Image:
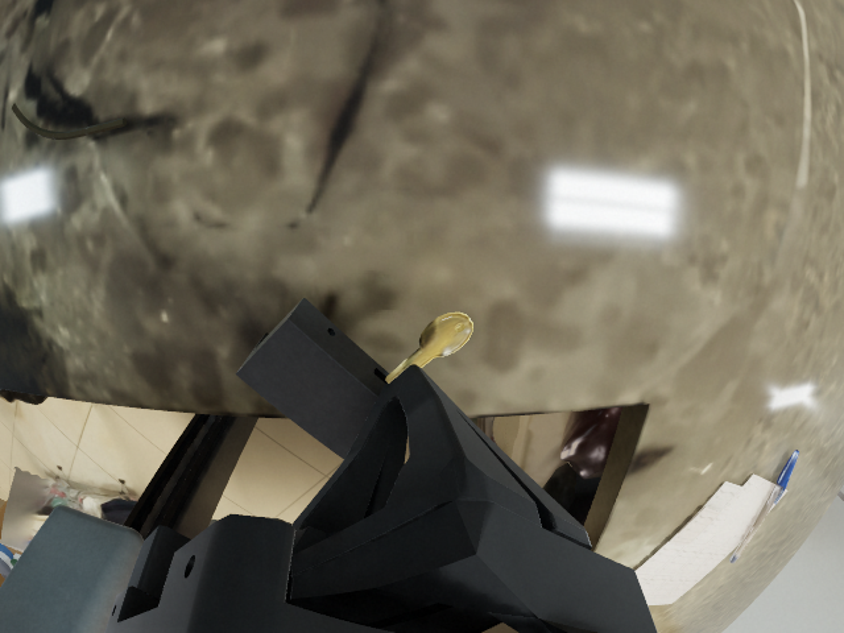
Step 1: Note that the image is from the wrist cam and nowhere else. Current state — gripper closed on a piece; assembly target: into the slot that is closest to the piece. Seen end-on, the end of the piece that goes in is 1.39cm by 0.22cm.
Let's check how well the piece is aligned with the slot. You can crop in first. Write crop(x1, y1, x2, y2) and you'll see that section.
crop(330, 300, 490, 460)
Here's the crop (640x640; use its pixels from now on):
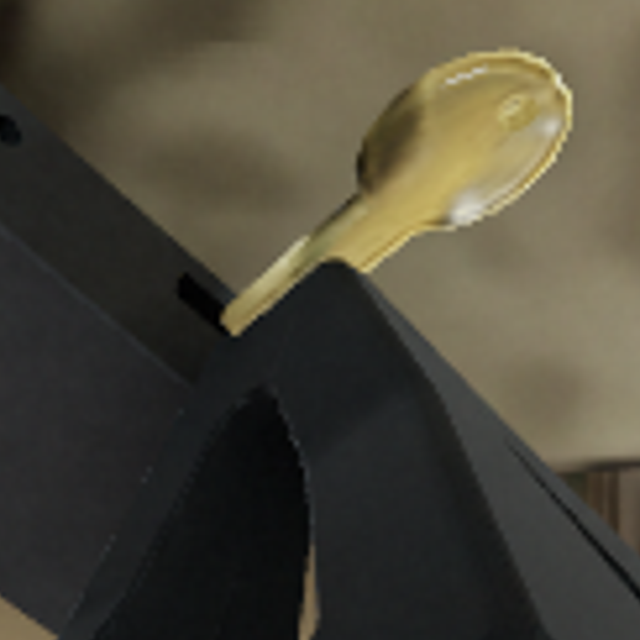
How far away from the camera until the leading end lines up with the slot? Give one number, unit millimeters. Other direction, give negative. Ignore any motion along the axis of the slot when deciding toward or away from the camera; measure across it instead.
5.2
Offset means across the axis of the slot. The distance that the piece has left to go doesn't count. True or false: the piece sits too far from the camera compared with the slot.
False
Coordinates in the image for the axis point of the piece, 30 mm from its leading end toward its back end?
[506, 106]
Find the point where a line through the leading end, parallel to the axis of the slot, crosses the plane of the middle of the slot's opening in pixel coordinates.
[212, 356]
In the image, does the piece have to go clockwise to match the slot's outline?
Yes.
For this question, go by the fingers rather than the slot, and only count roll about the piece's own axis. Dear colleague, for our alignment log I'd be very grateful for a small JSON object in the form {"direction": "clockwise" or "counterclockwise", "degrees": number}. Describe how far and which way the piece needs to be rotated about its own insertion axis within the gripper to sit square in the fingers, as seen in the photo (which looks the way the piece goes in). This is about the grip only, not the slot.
{"direction": "clockwise", "degrees": 26}
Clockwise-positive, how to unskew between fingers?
+26°
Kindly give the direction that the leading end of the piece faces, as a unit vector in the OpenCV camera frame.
[-0.71, 0.65, 0.27]
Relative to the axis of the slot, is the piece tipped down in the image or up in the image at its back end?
up
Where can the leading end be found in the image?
[244, 334]
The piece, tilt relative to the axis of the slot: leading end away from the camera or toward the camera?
toward
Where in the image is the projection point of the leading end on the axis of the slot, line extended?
[269, 311]
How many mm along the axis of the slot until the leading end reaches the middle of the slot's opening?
4.0 mm
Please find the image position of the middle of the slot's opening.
[238, 333]
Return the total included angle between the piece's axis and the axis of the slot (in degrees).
11°
